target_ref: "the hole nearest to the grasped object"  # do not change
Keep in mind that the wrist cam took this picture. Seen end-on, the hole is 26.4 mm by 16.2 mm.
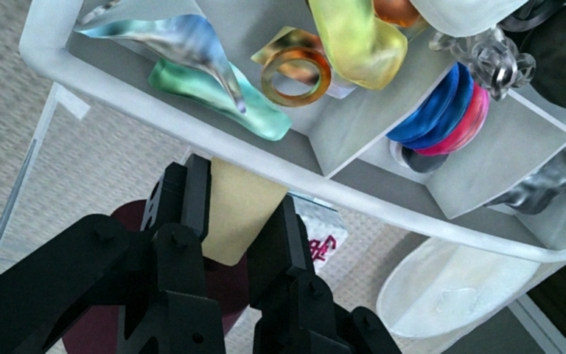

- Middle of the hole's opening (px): [186, 251]
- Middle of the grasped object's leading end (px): [204, 244]
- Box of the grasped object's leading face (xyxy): [171, 222, 235, 267]
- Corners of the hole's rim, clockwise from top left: [152, 229], [213, 245], [220, 273], [154, 258]
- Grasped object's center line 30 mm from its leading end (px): [245, 180]
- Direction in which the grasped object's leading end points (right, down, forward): [-0.52, 0.76, 0.39]
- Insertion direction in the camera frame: [-0.51, 0.77, 0.38]
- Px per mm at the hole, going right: 2.6
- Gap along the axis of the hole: 13.5 mm
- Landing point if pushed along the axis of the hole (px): [187, 271]
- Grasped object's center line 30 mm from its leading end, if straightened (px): [244, 179]
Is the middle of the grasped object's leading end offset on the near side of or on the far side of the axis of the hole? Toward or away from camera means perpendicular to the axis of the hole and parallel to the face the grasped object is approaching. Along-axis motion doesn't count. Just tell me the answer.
Near side
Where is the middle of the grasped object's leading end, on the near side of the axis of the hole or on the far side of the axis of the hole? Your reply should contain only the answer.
Near side
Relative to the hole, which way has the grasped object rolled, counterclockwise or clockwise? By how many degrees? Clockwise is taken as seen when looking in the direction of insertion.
Clockwise, 9 degrees
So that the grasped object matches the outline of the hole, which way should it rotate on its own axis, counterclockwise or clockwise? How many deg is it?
Counterclockwise, 9 degrees
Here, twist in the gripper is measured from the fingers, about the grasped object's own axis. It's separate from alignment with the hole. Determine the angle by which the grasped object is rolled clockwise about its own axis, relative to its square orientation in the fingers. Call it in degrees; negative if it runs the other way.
2
